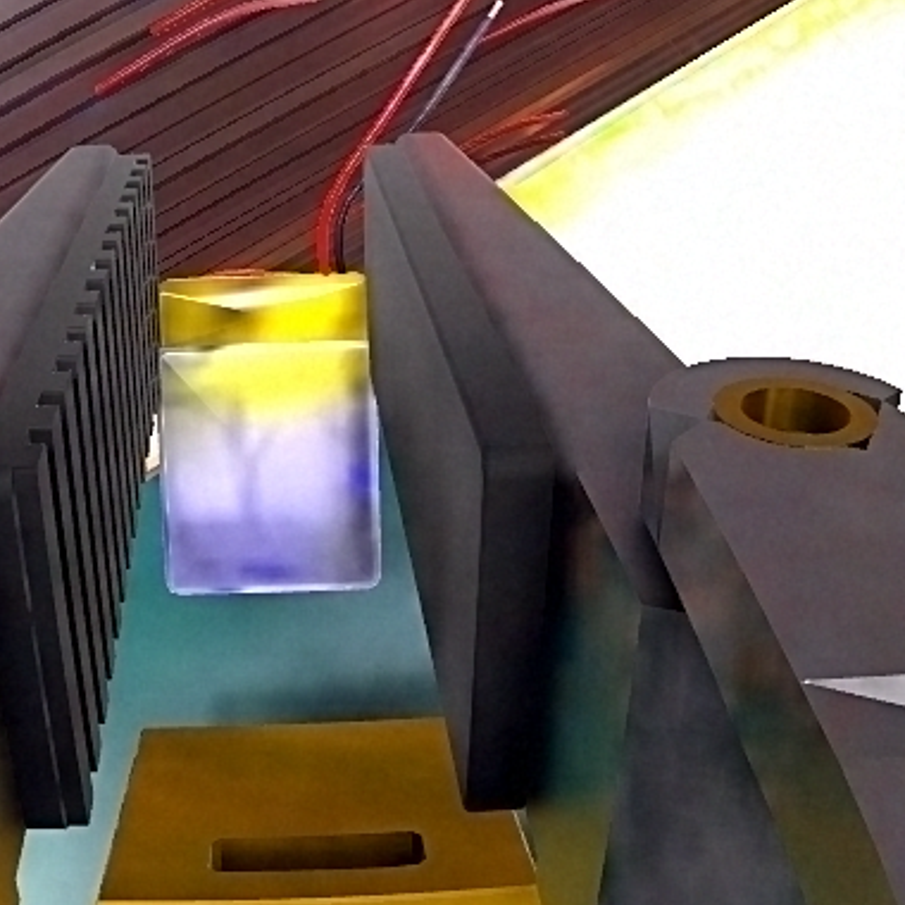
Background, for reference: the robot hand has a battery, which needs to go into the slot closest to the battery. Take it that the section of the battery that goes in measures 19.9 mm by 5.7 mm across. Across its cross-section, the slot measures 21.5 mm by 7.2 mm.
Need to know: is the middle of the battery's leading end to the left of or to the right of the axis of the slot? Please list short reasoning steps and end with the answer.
Leading end at (274, 585), slot at (316, 852)
Gap along the axis ≈ 28.1 mm
Pushed straight in, it lands at (285, 846)
Its miss has a component of 31.6 px to the left
Scale that way ≈ 9.97 px/mm
Offset = 31.6 / 9.97 = 3.2 mm
=> Left
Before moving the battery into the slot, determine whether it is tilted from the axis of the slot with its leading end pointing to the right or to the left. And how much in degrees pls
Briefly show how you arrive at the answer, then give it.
Leading end at (274, 585)
50 mm back along its center line: (252, 45)
If it were straight, that would be at (252, 45)
The difference has a component of 0.4 px to the right
At about 11.09 px/mm, that's 0.4 / 11.09 = 0.0 mm
Its rear end leans asin(0.0 / 50) = 0° that way
=> 0°
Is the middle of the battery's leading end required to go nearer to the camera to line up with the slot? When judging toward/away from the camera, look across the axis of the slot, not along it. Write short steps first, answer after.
Leading end at (274, 585), slot at (316, 852)
Gap along the axis ≈ 28.1 mm
Pushed straight in, it lands at (285, 846)
Its miss has a component of 7.9 px further from the camera
Scale that way ≈ 4.78 px/mm
Offset = 7.9 / 4.78 = 1.7 mm
=> Yes
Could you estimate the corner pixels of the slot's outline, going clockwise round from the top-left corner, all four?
(211, 838), (420, 830), (427, 865), (207, 873)
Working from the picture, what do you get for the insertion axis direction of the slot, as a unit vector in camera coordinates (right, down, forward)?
[0.04, 0.99, 0.12]
